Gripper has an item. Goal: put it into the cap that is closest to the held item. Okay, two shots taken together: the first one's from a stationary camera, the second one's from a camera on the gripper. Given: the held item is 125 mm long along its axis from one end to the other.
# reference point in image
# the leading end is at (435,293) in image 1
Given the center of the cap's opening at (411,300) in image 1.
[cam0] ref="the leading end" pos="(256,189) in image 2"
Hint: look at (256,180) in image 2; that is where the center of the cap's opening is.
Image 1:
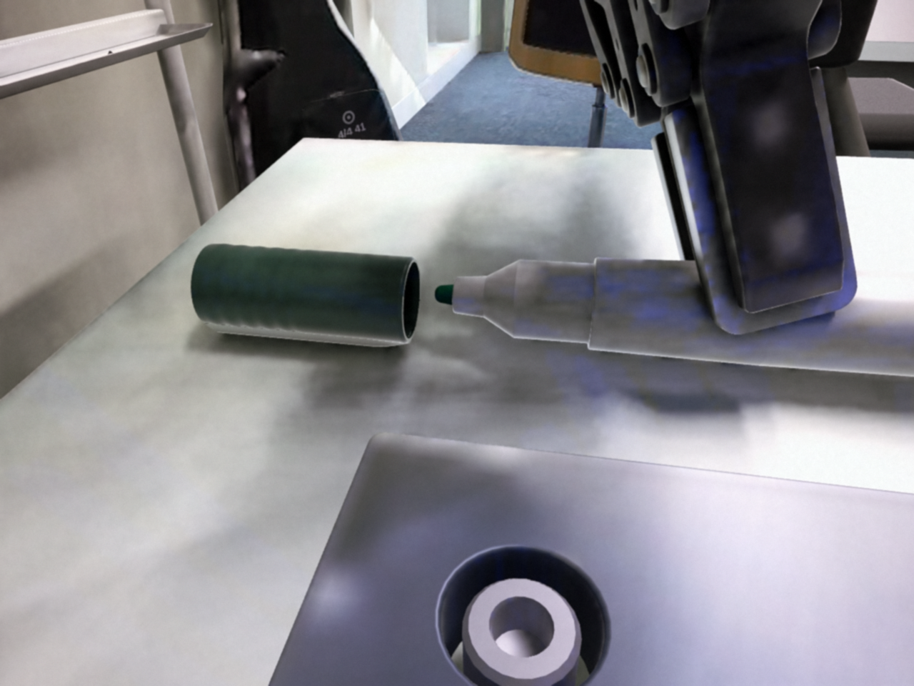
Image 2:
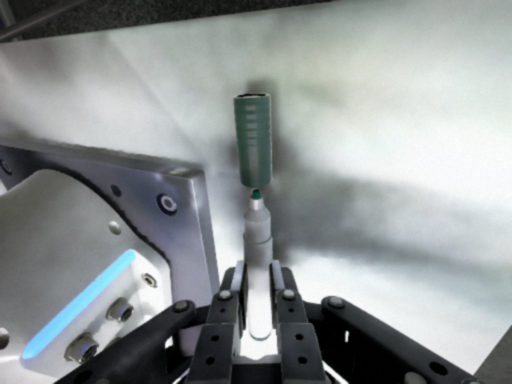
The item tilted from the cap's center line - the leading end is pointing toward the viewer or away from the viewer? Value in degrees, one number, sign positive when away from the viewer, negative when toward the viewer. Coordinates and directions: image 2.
1
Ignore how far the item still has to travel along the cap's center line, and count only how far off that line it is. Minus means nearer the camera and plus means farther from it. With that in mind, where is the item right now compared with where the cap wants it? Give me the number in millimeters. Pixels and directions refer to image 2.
-1.7 mm
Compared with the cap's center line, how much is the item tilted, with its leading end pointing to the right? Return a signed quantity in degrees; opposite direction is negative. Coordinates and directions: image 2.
1
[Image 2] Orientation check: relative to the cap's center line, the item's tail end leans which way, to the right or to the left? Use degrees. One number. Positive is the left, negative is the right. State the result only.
1
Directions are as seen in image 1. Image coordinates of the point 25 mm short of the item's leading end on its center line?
(564,301)
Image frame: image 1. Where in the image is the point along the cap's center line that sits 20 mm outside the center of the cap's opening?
(513,308)
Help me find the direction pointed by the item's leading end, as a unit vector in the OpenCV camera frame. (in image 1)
[-0.98, -0.08, 0.16]
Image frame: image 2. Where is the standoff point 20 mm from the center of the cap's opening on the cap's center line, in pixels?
(257,212)
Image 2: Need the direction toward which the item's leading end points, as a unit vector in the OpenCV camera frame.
[-0.02, -0.88, -0.47]
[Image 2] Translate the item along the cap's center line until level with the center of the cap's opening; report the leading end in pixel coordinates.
(255,182)
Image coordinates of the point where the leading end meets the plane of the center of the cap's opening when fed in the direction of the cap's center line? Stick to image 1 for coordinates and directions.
(412,291)
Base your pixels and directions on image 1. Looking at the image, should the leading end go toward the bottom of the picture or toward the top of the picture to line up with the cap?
down
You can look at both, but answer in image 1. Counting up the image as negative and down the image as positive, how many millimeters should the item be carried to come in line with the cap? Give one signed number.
+1.7 mm
